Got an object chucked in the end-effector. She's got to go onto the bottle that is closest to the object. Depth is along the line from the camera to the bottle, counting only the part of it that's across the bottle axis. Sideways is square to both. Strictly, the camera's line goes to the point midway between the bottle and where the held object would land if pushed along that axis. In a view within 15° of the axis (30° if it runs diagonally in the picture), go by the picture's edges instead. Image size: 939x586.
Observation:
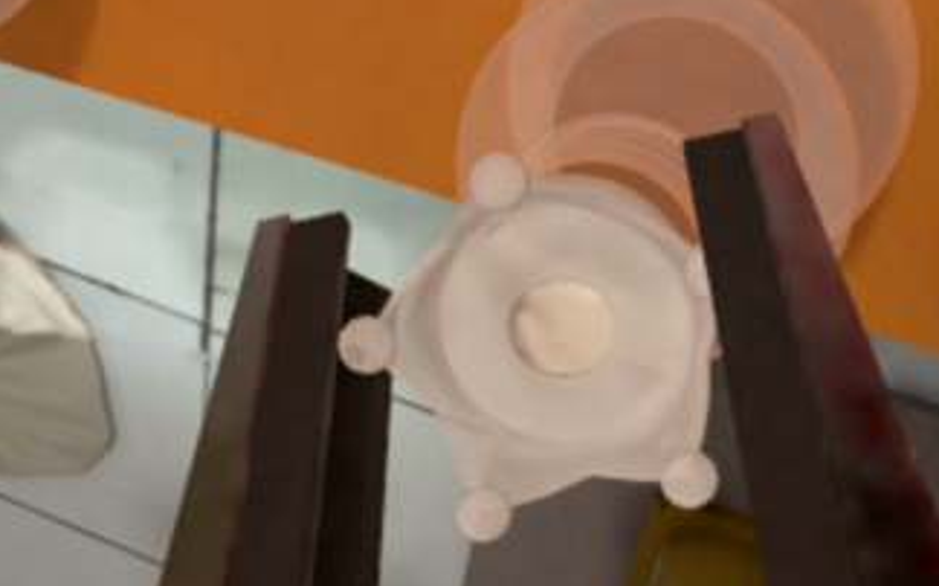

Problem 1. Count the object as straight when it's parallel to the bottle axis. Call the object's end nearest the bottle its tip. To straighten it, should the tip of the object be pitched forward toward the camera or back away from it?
The tip should be pitched forward toward the camera.
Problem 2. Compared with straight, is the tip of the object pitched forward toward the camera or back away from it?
The tip is pitched back away from the camera.
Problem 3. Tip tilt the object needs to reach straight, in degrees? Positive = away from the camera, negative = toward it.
-14°
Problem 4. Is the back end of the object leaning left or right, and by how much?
Right, 4°
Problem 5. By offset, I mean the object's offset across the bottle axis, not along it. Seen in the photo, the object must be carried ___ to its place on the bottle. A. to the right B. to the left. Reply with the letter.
A
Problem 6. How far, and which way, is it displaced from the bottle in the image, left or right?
0.7 mm left
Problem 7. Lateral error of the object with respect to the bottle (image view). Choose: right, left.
Left
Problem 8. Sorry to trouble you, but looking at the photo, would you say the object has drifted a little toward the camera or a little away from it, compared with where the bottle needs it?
away
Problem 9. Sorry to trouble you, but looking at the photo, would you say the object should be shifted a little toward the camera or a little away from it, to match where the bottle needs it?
toward
